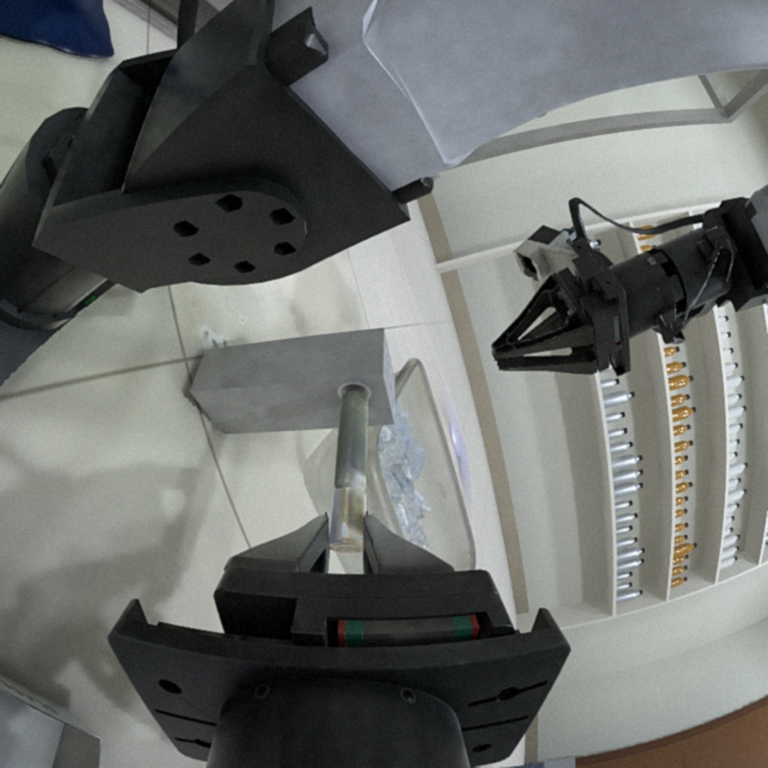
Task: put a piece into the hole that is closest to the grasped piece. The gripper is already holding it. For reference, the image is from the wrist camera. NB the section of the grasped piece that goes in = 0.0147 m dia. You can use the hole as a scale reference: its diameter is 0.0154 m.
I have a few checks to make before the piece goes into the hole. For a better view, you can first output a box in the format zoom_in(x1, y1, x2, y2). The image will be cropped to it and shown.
zoom_in(260, 350, 410, 500)
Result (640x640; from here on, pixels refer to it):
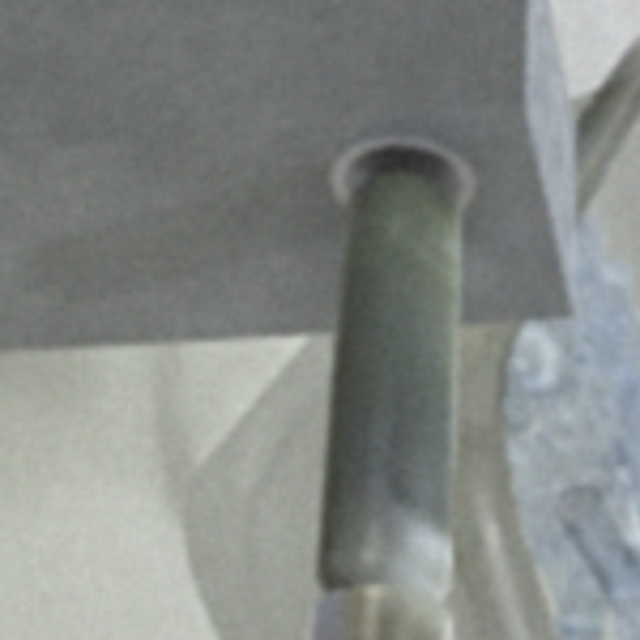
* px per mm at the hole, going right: 7.8
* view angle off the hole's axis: 52°
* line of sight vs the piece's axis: 51°
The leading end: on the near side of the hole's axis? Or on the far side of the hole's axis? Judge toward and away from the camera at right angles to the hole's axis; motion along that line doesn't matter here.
near side
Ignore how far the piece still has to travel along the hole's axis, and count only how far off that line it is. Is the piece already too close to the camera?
Yes
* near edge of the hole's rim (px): [406, 145]
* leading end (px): [403, 204]
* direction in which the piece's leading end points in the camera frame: [0.00, -0.75, 0.66]
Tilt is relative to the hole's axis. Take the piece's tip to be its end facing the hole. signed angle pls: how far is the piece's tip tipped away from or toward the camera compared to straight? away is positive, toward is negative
+2°
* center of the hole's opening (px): [403, 183]
